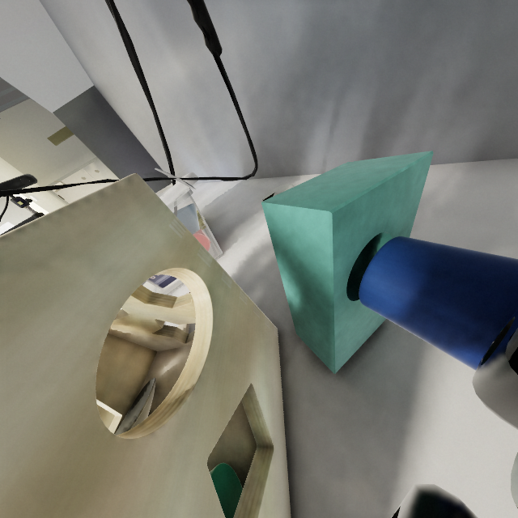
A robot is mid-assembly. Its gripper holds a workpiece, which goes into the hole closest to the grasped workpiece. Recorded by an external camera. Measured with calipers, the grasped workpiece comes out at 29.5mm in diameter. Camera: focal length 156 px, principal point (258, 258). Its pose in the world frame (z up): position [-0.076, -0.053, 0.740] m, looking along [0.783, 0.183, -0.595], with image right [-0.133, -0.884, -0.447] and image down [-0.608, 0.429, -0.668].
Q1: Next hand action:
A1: It's lined up and straight, so guide it straight in.

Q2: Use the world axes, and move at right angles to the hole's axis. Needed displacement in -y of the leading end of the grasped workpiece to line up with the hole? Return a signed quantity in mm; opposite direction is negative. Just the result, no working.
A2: -0.4

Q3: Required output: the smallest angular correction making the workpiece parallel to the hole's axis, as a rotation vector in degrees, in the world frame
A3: [1, -1, 1]

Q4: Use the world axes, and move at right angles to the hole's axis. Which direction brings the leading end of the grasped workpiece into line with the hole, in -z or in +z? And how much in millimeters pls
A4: +z, 0.2 mm

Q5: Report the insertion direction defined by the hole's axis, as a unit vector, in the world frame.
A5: [0.90, 0.44, 0.00]

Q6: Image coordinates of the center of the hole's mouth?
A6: (370, 268)

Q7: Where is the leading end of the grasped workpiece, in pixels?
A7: (381, 272)

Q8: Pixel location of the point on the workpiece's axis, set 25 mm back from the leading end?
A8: (486, 312)

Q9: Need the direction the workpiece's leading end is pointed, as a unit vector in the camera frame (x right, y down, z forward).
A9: [-0.48, -0.36, 0.80]

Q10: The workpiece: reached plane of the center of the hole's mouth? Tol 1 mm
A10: no

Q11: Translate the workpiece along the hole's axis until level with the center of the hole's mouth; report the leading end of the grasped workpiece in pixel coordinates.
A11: (371, 268)
